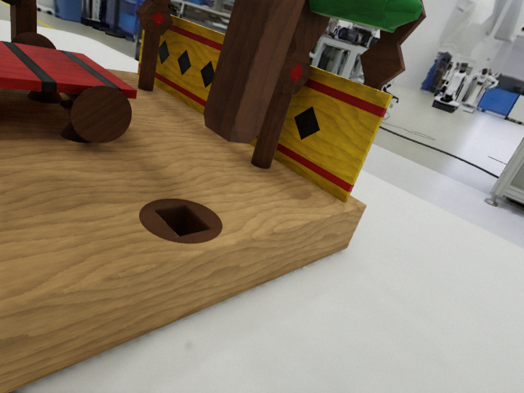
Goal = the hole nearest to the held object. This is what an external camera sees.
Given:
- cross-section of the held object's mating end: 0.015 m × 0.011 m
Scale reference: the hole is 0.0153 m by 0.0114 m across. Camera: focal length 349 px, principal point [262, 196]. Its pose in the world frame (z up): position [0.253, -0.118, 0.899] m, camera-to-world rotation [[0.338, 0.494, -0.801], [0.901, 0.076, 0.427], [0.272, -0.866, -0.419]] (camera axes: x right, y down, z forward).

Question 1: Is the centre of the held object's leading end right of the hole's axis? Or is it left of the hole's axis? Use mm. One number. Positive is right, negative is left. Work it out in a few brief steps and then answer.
Lower end at [227, 135], hole at [182, 219]
Gap along the axis ≈ 32.3 mm
Pushed straight in, it lands at [205, 222]
Its miss has a component of 23.7 px right
Scale that way ≈ 2.95 px/mm
Offset = 23.7 / 2.95 = 8.0 mm
So: +8.0
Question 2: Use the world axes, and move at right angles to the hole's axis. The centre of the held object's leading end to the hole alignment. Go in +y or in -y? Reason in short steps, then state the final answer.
Move right ≈ -8.0 mm, along [0.30, 0.96, 0.00]
Move away from the camera ≈ -0.7 mm, along [-0.96, 0.30, 0.00]
y: -8.0 × 0.96 + -0.7 × 0.3 = -7.9 mm
So: -y
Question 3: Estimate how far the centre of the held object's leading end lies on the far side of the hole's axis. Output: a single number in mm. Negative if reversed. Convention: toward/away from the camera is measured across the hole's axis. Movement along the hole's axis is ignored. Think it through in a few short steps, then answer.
Lower end at [227, 135], hole at [182, 219]
Gap along the axis ≈ 32.3 mm
Pushed straight in, it lands at [205, 222]
Its miss has a component of 1.0 px away from the camera
Scale that way ≈ 1.53 px/mm
Offset = 1.0 / 1.53 = 0.7 mm
So: +0.7
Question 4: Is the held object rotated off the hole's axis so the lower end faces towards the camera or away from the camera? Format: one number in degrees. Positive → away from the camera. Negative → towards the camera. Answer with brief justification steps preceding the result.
If it were straight, the held object would be seen about 73° from end-on
It's seen about 76° from end-on
Its rear end leans 76 - 73 = 3° away from the camera, so its lower end points towards the camera
So: -3
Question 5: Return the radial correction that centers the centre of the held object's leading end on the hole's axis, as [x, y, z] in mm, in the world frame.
[-1.7, -7.9, 0.0]
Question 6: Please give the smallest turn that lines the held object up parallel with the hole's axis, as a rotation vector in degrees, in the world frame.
[4, 2, 0]
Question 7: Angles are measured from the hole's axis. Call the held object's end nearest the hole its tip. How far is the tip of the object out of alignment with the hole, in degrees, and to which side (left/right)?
4 degrees, left
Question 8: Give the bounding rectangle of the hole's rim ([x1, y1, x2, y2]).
[155, 205, 209, 235]
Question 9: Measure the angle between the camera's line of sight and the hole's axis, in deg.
58
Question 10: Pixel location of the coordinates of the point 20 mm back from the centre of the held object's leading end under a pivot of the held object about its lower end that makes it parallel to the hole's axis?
[243, 69]
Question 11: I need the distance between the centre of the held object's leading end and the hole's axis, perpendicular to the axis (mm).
8.1
